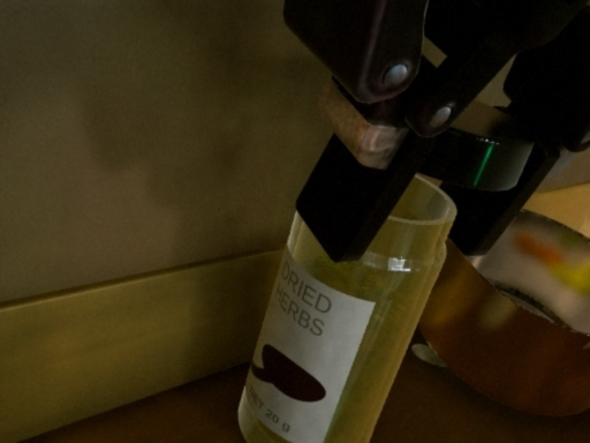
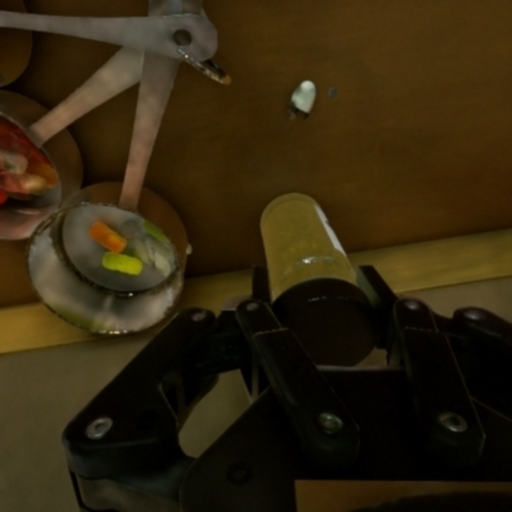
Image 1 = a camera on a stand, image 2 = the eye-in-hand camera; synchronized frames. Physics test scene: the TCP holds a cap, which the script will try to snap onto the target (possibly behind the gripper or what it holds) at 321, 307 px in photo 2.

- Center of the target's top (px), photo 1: (386,188)
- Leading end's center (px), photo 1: (431,150)
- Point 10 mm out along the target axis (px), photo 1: (398,153)
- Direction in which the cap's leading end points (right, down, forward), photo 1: [-0.28, 0.87, 0.41]
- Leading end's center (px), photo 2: (318,319)
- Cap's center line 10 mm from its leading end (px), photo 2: (323,336)
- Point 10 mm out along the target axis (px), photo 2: (326,323)
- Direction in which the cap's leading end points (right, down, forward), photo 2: [-0.04, -0.55, 0.83]
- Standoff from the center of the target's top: 13.5 mm
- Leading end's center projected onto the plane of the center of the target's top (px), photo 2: (311,298)
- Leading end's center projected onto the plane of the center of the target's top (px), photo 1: (414,198)

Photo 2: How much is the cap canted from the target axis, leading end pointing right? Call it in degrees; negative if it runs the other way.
2

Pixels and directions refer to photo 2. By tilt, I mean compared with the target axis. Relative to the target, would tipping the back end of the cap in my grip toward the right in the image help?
Yes

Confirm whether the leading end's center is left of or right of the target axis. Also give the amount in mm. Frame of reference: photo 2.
Left, 2.6 mm

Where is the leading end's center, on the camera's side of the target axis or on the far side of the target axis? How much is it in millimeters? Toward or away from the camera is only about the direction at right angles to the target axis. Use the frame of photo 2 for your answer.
Camera's side, 7.2 mm

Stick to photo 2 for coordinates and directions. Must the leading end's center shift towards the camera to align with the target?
No
